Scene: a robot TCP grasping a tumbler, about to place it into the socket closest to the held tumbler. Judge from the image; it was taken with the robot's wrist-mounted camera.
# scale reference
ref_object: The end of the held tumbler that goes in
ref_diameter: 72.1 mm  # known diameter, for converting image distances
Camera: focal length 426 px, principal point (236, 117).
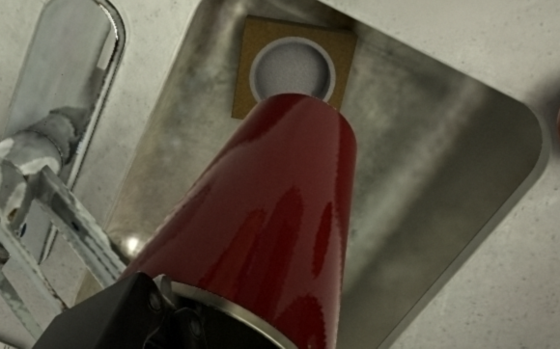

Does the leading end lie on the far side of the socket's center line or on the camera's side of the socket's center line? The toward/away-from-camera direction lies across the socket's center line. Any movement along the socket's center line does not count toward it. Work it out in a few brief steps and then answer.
Leading end at (298, 141), socket at (292, 79)
Gap along the axis ≈ 170.1 mm
Pushed straight in, it lands at (294, 69)
Its miss has a component of 9.5 px towards the camera
Scale that way ≈ 0.98 px/mm
Offset = 9.5 / 0.98 = 9.7 mm
So: camera's side
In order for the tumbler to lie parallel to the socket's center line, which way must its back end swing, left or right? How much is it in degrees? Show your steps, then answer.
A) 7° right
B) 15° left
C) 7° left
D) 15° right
Leading end at (298, 141)
50 mm back along its center line: (275, 196)
If it were straight, that would be at (301, 183)
The difference has a component of 26.3 px left
At about 1.98 px/mm, that's 26.3 / 1.98 = 13.3 mm
Its back end leans asin(13.3 / 50) = 15° that way, so its leading end points right
So: D
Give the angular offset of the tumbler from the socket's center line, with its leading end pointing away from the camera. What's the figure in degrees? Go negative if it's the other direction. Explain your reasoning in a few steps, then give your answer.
Leading end at (298, 141)
50 mm back along its center line: (275, 196)
If it were straight, that would be at (301, 183)
The difference has a component of 15.6 px away from the camera
At about 1.72 px/mm, that's 15.6 / 1.72 = 9.1 mm
Its back end leans asin(9.1 / 50) = 10° that way, so its leading end points towards the camera
So: -10
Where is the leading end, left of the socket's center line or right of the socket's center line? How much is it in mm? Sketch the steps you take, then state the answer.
Leading end at (298, 141), socket at (292, 79)
Gap along the axis ≈ 170.1 mm
Pushed straight in, it lands at (294, 69)
Its miss has a component of 2.9 px right
Scale that way ≈ 1.03 px/mm
Offset = 2.9 / 1.03 = 2.8 mm
So: right, 2.8 mm
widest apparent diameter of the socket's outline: 77 px
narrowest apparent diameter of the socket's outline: 73 px
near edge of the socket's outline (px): (290, 41)
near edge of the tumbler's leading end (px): (293, 91)
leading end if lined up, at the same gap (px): (294, 156)
